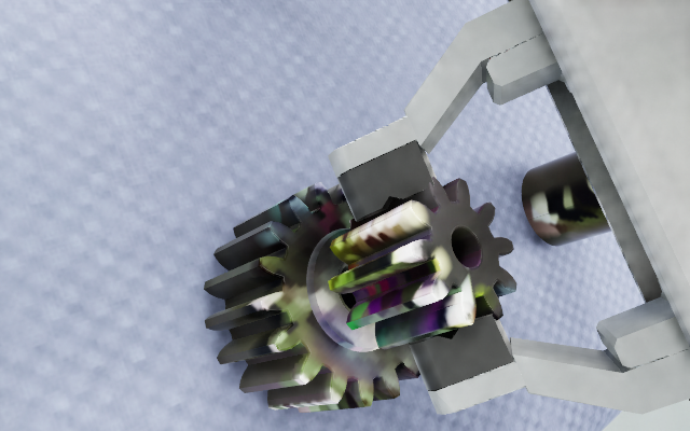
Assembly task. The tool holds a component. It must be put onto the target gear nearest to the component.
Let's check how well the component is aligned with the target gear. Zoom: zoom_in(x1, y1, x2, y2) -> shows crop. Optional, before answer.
zoom_in(250, 120, 540, 410)
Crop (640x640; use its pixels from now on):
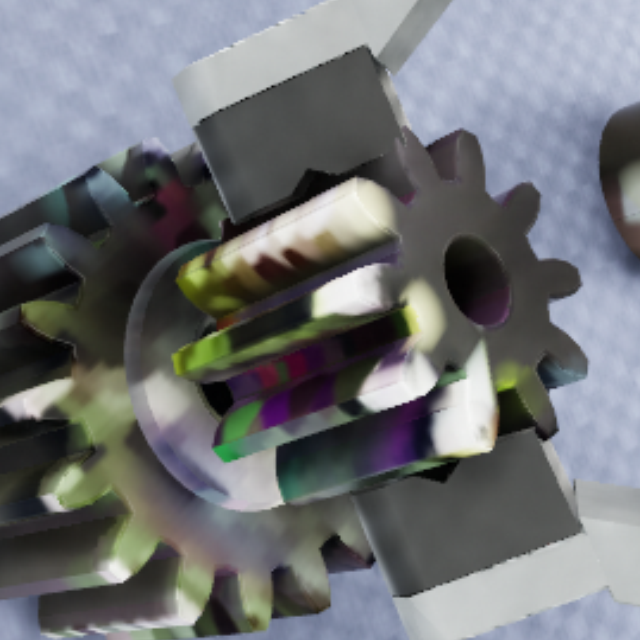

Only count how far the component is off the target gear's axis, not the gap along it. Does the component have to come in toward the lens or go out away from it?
in

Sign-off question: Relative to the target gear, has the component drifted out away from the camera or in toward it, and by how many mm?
Out away from the camera, 2.7 mm

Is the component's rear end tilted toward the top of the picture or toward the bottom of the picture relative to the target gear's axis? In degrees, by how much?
up, 3°

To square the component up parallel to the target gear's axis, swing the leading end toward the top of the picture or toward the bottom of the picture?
up

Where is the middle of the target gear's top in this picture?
[249, 368]

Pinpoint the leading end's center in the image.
[290, 355]

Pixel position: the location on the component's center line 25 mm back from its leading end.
[478, 281]

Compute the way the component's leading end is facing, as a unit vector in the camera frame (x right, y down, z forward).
[-0.61, 0.33, 0.72]

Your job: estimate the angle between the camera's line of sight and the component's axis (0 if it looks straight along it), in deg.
44°

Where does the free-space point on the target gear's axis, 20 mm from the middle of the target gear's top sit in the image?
[392, 325]

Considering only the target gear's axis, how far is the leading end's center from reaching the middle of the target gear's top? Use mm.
3.2 mm

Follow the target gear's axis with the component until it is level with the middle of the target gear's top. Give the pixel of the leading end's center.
[269, 362]
